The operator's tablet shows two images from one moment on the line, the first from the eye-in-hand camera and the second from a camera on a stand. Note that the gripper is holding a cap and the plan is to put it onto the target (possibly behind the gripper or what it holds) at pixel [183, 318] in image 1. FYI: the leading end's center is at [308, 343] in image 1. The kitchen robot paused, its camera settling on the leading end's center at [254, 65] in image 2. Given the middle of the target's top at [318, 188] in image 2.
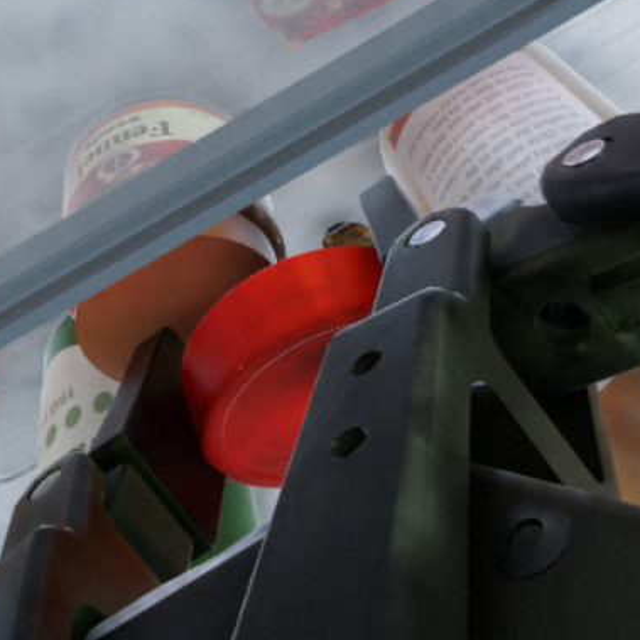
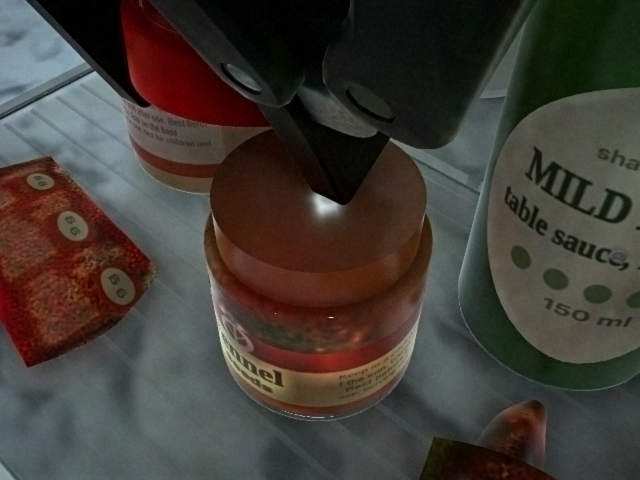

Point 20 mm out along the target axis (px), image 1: [197, 406]
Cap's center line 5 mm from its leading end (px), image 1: [319, 366]
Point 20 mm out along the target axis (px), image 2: [318, 98]
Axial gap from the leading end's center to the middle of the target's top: 15.0 mm
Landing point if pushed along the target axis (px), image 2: [259, 130]
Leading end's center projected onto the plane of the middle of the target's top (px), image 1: [288, 283]

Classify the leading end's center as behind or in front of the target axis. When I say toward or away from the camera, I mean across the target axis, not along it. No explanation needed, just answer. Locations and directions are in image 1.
In front

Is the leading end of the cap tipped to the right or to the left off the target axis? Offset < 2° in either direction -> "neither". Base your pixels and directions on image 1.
Left

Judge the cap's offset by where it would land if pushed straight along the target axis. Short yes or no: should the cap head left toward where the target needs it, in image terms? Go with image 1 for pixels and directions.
Yes

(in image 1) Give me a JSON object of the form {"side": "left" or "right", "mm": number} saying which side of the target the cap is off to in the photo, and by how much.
{"side": "right", "mm": 20.4}

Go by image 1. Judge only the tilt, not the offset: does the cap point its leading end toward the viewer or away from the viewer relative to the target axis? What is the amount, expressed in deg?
5° toward

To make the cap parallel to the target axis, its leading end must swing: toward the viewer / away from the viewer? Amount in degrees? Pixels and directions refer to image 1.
5° away

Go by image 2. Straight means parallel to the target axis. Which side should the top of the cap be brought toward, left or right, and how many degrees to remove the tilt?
Left, 2°

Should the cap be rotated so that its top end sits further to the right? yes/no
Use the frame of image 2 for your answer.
no

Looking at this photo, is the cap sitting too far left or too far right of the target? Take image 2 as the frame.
It's sitting too far left.

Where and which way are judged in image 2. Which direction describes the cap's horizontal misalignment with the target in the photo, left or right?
Left
